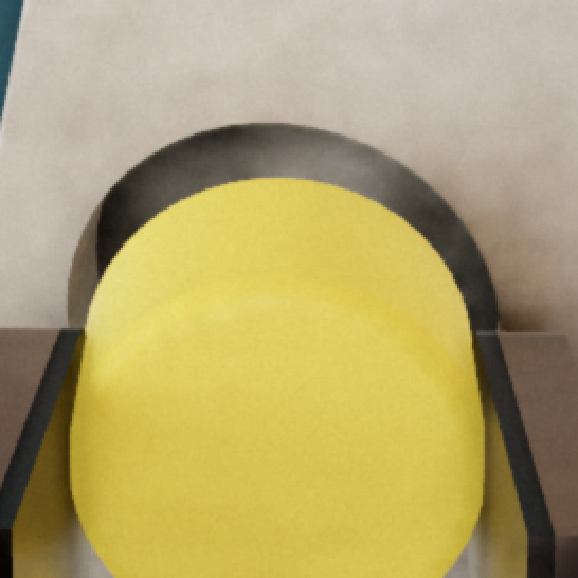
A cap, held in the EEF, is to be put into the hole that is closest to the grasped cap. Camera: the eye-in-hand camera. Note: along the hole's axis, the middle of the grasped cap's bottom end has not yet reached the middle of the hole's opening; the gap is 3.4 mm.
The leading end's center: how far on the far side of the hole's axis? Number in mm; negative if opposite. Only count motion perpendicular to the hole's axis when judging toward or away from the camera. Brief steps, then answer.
Leading end at (277, 354), hole at (280, 325)
Gap along the axis ≈ 3.4 mm
Pushed straight in, it lands at (283, 333)
Its miss has a component of 6.0 px away from the camera
Scale that way ≈ 10.87 px/mm
Offset = 6.0 / 10.87 = 0.6 mm
Answer: 0.6
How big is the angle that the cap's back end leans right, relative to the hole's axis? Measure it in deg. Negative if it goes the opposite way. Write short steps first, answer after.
Leading end at (277, 354)
10 mm back along its center line: (277, 421)
If it were straight, that would be at (258, 419)
The difference has a component of 18.2 px right
At about 13.35 px/mm, that's 18.2 / 13.35 = 1.4 mm
Its back end leans asin(1.4 / 10) = 8° that way, so its leading end points left
Answer: 8
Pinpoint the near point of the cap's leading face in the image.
(327, 182)
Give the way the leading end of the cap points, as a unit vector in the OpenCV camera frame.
[0.02, -0.29, 0.96]
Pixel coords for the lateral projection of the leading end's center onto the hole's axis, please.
(273, 346)
